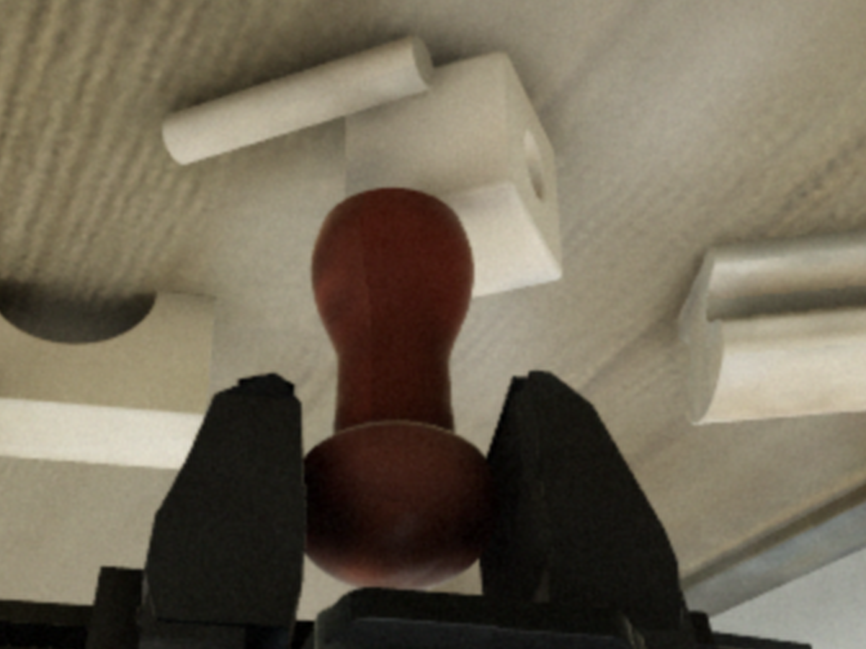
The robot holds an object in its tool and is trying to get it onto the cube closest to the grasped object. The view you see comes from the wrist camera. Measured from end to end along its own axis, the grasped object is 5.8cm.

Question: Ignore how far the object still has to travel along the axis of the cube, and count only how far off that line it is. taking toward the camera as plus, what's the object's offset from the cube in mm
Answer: +15.4 mm
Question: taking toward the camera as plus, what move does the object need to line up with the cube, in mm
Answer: -15.4 mm
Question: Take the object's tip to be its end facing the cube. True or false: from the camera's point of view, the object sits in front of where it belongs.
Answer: True
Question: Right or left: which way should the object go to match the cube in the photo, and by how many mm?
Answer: Right, 10.4 mm
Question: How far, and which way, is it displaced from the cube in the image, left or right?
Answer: 10.4 mm left
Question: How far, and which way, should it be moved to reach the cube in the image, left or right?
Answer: 10.4 mm right
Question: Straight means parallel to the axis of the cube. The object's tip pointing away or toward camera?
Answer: away
